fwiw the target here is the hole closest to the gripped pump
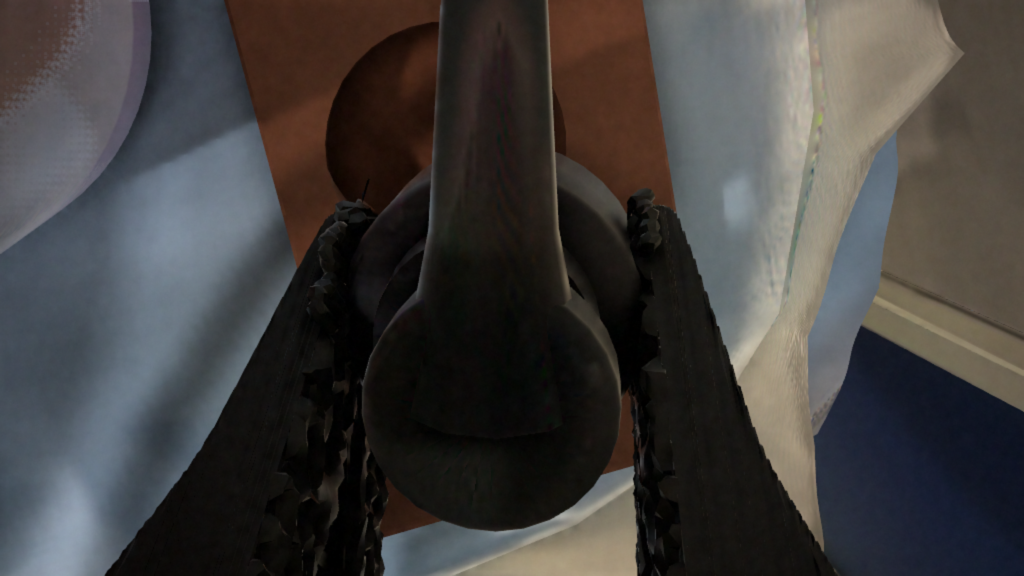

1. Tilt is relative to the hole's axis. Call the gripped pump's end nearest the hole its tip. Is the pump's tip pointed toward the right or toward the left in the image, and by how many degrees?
Toward the right, 16°
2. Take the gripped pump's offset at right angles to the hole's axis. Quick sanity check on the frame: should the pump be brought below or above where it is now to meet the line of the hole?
Above
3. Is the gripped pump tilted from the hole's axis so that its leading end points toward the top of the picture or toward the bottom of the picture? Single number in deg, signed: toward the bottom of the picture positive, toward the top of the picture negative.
1
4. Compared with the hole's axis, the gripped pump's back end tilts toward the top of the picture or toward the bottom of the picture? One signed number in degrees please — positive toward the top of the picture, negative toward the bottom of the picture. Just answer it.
1
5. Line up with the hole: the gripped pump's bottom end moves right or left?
Left
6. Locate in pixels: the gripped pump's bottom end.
x=507, y=279
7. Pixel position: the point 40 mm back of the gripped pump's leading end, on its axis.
x=466, y=405
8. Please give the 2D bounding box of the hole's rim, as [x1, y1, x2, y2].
[326, 21, 566, 266]
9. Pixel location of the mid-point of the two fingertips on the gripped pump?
x=504, y=227
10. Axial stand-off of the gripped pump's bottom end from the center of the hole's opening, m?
Hard to tell when looking along the axis: probably 0.021 to 0.037 m. A look from the side would help.
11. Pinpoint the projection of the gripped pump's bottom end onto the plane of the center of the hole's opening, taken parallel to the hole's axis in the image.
x=462, y=224
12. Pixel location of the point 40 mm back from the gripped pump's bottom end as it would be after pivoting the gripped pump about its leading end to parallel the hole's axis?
x=611, y=407
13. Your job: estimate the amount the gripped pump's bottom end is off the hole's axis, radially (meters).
0.011 m
